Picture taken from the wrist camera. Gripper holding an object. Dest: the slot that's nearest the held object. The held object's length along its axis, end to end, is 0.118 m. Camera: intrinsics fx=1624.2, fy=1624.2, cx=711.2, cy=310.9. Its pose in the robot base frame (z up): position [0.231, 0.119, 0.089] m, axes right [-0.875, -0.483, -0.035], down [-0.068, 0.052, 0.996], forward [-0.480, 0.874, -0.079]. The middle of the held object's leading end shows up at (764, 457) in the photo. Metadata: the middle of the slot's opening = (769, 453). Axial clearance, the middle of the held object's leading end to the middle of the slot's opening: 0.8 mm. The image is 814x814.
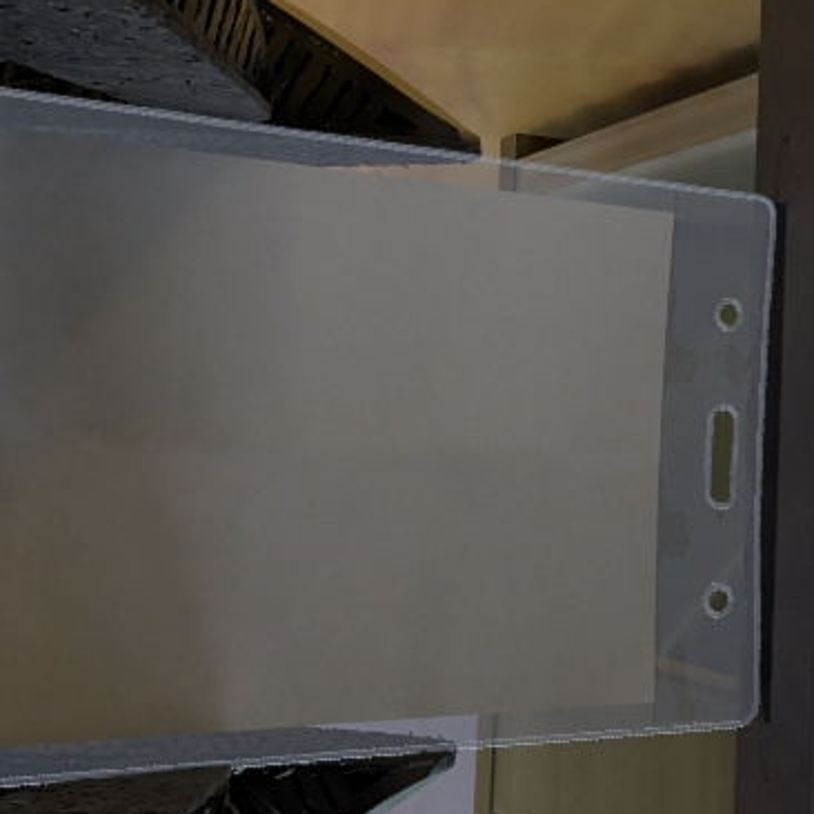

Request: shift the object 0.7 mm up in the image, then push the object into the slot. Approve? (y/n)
No. Swing the object's rear end 5 deg away from the camera, pivoting on its leading end. Then make that move, and slide it straight in.

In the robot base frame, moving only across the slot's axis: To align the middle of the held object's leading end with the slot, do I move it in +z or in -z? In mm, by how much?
-z, 0.6 mm

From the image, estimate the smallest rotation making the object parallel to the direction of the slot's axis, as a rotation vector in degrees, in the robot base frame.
[0, 0, 5]

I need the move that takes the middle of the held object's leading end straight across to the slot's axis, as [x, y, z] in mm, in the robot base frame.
[0.0, 0.1, -0.6]

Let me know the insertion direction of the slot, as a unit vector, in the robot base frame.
[-1.00, 0.00, 0.00]
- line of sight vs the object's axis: 54 deg
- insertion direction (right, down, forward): [0.87, 0.07, 0.48]
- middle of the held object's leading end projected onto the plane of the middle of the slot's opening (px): (770, 457)
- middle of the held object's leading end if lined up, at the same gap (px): (764, 453)
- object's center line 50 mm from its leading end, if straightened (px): (429, 448)
